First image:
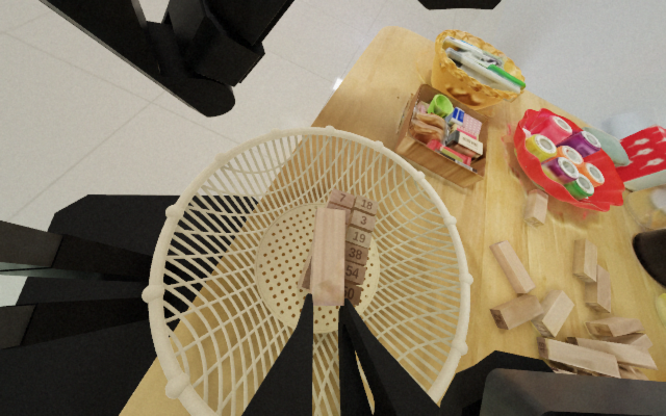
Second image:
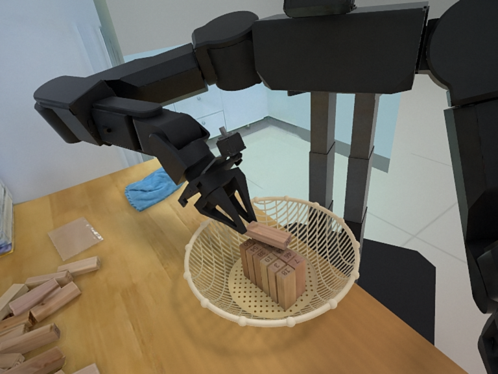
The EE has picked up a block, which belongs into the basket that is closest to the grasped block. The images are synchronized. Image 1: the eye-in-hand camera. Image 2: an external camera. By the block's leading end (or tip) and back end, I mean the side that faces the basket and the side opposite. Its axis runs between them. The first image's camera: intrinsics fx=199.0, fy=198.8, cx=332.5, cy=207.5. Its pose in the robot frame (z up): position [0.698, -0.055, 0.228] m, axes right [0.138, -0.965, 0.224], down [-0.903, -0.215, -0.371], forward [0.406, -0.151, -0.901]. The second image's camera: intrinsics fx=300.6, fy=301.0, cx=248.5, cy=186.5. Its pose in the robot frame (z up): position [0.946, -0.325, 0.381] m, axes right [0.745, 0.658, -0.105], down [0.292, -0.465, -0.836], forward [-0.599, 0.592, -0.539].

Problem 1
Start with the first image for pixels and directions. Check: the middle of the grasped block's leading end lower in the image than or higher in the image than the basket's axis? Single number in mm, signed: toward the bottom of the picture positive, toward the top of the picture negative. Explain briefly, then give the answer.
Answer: Leading end at (326, 255), basket at (336, 248)
Gap along the axis ≈ 3.0 mm
Pushed straight in, it lands at (325, 256)
Its miss has a component of 8.4 px toward the bottom of the picture
Scale that way ≈ 1.3 px/mm
Offset = 8.4 / 1.3 = 6.5 mm
Answer: 6.5
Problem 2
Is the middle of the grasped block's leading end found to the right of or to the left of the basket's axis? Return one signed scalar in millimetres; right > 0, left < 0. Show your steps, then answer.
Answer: Leading end at (326, 255), basket at (336, 248)
Gap along the axis ≈ 3.0 mm
Pushed straight in, it lands at (325, 256)
Its miss has a component of 11.0 px left
Scale that way ≈ 1.26 px/mm
Offset = 11.0 / 1.26 = 8.7 mm
Answer: -8.7
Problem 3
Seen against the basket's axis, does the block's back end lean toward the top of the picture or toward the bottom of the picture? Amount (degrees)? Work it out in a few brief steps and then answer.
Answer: Leading end at (326, 255)
10 mm back along its center line: (328, 253)
If it were straight, that would be at (328, 253)
The difference has a component of 0.3 px toward the bottom of the picture
At about 1.43 px/mm, that's 0.3 / 1.43 = 0.2 mm
Its back end leans asin(0.2 / 10) = 1° that way, so its leading end points toward the top of the picture
Answer: down, 1°
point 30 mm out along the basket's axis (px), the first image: (347, 239)
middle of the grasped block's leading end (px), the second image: (268, 238)
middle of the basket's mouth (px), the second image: (269, 244)
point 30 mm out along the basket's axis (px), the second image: (267, 229)
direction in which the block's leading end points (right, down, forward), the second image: [0.12, 0.84, 0.53]
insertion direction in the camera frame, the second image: [0.11, 0.84, 0.54]
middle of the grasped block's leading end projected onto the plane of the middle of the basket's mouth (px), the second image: (268, 239)
